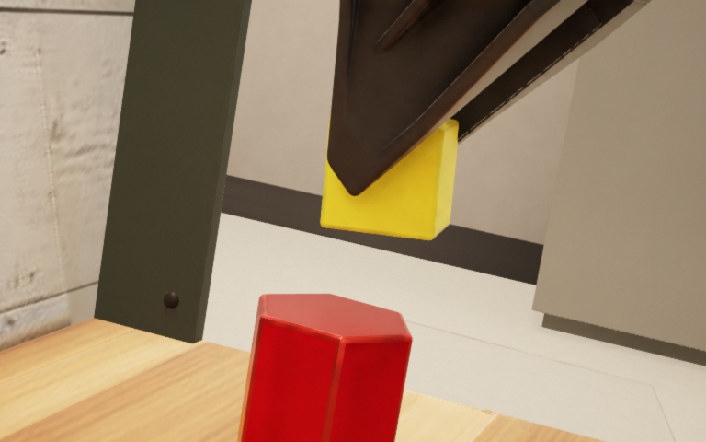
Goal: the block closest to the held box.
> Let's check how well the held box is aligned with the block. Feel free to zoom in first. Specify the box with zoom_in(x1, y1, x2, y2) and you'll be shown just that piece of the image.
zoom_in(220, 100, 550, 430)
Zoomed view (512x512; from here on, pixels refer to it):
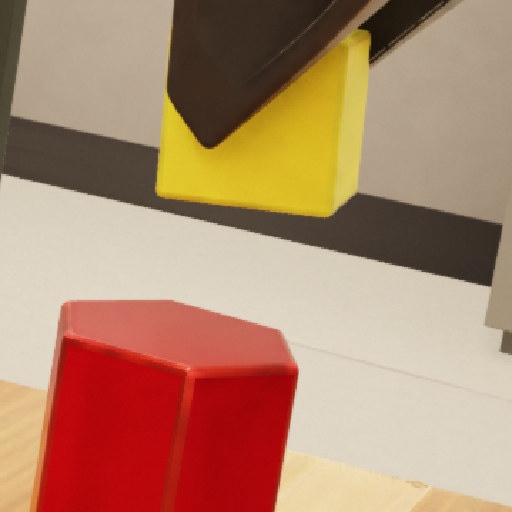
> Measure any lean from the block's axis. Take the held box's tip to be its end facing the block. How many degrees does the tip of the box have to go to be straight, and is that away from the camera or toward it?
2°, away from the camera
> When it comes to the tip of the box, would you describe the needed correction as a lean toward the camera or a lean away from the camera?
Away
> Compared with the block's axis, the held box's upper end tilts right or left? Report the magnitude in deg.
4 degrees left
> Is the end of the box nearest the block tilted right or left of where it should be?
right
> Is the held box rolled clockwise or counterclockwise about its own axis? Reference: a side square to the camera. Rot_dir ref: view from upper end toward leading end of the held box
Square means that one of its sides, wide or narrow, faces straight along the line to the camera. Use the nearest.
Clockwise
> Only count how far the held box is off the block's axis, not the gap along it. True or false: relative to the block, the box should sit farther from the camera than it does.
False
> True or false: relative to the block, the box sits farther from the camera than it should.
True
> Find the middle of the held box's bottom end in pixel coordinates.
[258, 196]
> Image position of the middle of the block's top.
[177, 330]
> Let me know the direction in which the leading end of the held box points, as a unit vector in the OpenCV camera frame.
[-0.09, 0.98, 0.15]
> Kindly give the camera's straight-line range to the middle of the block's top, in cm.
34.6 cm
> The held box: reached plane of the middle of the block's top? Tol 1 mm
No
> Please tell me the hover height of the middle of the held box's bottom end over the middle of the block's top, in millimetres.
19.0
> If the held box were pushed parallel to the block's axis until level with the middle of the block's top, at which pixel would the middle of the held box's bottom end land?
[240, 305]
